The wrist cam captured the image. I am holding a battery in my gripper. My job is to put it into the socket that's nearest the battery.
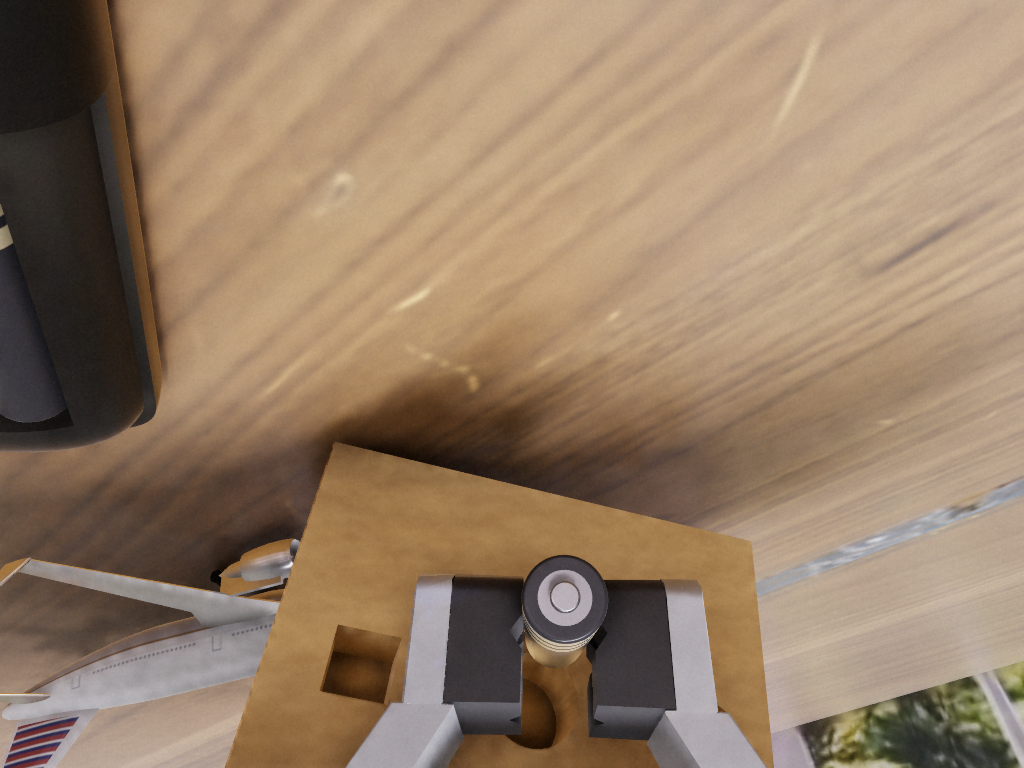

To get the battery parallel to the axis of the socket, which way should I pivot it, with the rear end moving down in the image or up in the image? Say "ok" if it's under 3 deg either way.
up
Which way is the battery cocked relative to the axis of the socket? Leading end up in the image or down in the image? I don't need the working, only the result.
up
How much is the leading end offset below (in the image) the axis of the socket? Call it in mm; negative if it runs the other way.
-7.5
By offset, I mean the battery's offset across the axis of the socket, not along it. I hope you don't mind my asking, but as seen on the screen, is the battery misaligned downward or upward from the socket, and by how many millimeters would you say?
Upward, 7.5 mm
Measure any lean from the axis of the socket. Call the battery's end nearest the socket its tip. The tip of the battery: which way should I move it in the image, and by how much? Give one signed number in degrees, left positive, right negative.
15°
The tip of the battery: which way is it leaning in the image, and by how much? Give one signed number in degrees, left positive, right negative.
-15°
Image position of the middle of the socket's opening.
(534, 699)
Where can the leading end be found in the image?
(555, 636)
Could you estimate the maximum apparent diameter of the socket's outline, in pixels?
98 px
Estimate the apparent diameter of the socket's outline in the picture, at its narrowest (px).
87 px
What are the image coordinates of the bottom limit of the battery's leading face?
(555, 668)
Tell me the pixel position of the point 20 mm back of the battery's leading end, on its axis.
(558, 622)
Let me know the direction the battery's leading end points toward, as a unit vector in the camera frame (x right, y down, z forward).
[0.03, 0.41, 0.91]
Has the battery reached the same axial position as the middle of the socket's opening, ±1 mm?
no
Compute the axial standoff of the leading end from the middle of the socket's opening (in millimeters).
10.0 mm
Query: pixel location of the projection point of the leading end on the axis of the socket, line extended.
(550, 681)
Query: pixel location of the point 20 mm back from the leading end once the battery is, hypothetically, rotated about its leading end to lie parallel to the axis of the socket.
(593, 588)
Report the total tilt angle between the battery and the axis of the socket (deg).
21 deg
